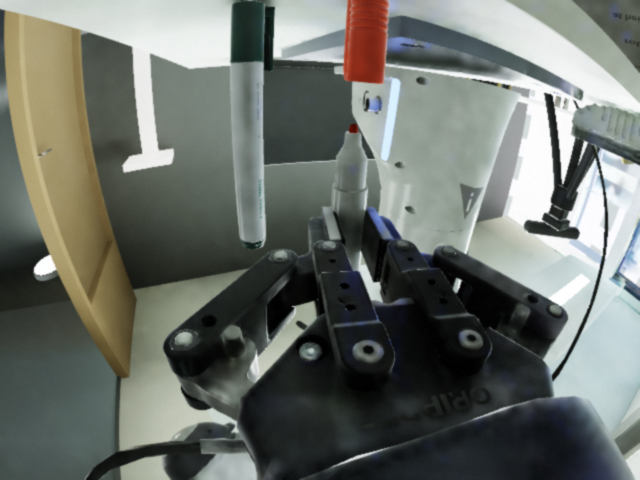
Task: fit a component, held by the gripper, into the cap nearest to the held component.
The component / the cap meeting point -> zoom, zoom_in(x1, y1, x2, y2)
zoom_in(300, 40, 450, 190)
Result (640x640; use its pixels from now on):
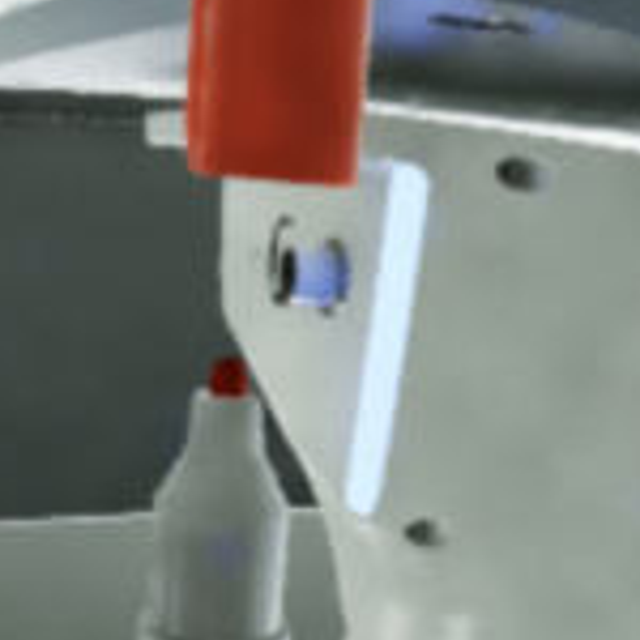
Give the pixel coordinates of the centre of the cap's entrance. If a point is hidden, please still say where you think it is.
(275, 179)
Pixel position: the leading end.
(229, 357)
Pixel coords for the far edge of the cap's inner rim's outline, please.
(274, 178)
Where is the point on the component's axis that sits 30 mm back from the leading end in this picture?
(213, 621)
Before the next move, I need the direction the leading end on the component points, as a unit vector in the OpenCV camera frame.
[0.02, -0.85, -0.53]
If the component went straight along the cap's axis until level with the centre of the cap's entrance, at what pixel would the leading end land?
(240, 177)
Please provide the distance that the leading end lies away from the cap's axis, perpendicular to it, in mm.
4.8 mm
